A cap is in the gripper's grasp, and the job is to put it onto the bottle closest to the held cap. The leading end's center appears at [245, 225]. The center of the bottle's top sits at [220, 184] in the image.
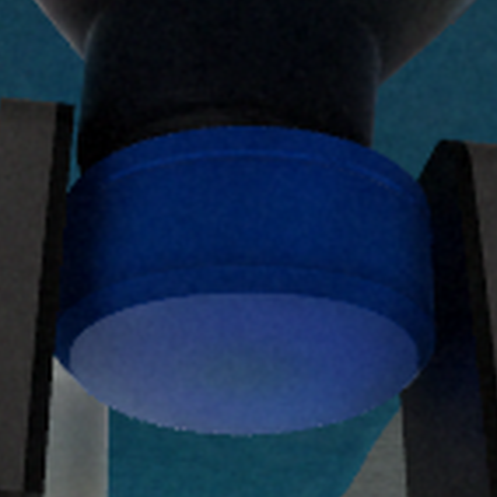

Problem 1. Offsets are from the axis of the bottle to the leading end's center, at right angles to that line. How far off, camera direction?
1.6 mm too far from the camera.
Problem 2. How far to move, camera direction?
1.6 mm toward the camera.
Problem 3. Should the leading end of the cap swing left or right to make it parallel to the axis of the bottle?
Right
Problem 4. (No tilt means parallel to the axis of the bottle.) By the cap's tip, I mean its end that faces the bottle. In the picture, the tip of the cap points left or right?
left
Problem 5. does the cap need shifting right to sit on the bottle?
no
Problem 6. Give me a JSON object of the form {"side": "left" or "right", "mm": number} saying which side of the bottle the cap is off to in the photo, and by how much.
{"side": "right", "mm": 2.7}
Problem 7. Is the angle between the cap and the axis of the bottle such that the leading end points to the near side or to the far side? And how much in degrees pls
0.6 degrees to the far side
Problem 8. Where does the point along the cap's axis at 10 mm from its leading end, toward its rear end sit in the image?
[246, 321]
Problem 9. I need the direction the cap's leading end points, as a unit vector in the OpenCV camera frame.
[-0.02, -0.83, 0.56]
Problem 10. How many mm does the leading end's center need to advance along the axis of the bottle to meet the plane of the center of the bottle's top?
3.3 mm
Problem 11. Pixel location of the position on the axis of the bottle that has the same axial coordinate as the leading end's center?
[217, 213]
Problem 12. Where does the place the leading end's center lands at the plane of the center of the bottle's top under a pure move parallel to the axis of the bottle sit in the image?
[247, 196]
